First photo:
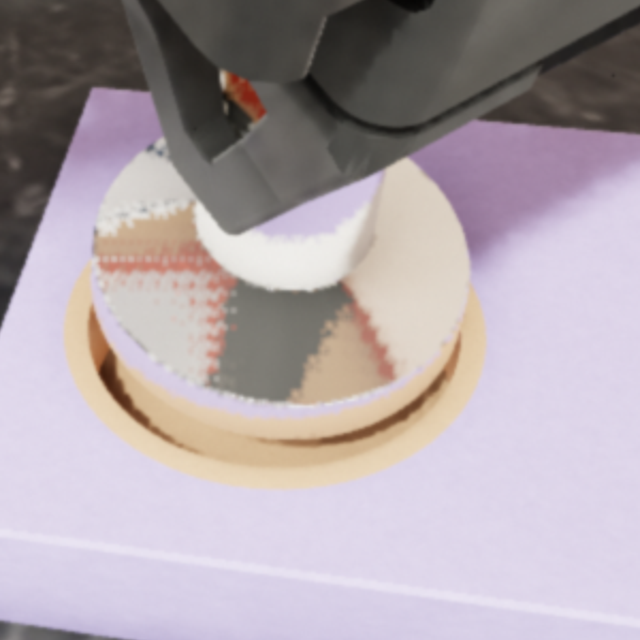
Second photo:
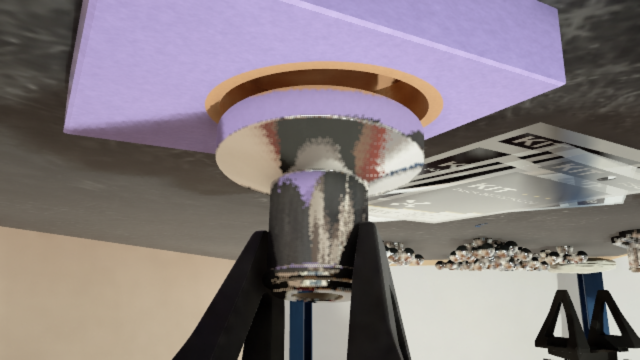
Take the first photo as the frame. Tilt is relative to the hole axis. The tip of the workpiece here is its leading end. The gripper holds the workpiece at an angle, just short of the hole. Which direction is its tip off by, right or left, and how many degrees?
Left, 4.4 degrees

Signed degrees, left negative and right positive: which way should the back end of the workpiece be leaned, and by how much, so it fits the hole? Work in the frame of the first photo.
-4.4°

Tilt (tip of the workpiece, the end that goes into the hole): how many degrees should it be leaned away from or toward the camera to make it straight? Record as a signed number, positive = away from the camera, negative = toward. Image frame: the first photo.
-8.2°

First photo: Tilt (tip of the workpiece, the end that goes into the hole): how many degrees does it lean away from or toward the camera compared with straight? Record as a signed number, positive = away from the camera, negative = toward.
8.2°

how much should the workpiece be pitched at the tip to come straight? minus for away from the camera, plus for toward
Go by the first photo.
+8.2°

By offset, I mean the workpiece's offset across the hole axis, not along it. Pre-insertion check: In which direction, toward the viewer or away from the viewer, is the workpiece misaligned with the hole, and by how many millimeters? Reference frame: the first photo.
Away from the viewer, 1 mm

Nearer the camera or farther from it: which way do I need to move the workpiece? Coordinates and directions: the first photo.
Nearer the camera.
